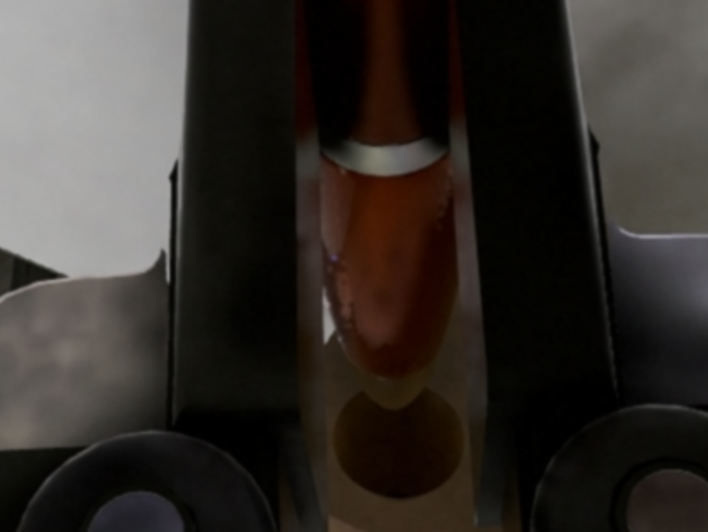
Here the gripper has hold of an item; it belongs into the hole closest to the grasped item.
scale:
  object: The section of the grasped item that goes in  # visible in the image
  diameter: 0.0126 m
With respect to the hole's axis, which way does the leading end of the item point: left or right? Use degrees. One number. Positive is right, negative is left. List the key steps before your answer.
Leading end at [393, 394]
50 mm back along its center line: [382, 132]
If it were straight, that would be at [396, 73]
The difference has a component of 12.6 px left
At about 12.93 px/mm, that's 12.6 / 12.93 = 1.0 mm
Its back end leans asin(1.0 / 50) = 1° that way, so its leading end points right
Answer: 1
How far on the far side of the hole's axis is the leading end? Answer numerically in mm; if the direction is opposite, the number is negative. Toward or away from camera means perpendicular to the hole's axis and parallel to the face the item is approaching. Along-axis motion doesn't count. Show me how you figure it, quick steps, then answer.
Leading end at [393, 394], hole at [398, 438]
Gap along the axis ≈ 2.7 mm
Pushed straight in, it lands at [393, 406]
Its miss has a component of 31.6 px farther from the camera
Scale that way ≈ 8.17 px/mm
Offset = 31.6 / 8.17 = 3.9 mm
Answer: 3.9
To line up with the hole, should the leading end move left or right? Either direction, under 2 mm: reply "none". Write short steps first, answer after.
Leading end at [393, 394], hole at [398, 438]
Gap along the axis ≈ 2.7 mm
Pushed straight in, it lands at [393, 406]
Its miss has a component of 5.9 px left
Scale that way ≈ 9.24 px/mm
Offset = 5.9 / 9.24 = 0.6 mm
Answer: none
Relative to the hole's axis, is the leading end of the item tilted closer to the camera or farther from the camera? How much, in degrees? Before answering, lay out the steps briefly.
Leading end at [393, 394]
50 mm back along its center line: [382, 132]
If it were straight, that would be at [396, 73]
The difference has a component of 56.2 px closer to the camera
At about 9.62 px/mm, that's 56.2 / 9.62 = 5.8 mm
Its back end leans asin(5.8 / 50) = 7° that way, so its leading end points farther from the camera
Answer: farther, 7 degrees
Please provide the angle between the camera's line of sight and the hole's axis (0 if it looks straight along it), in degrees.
28 degrees
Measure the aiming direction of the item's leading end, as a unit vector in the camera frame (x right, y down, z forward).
[0.04, 0.51, 0.86]
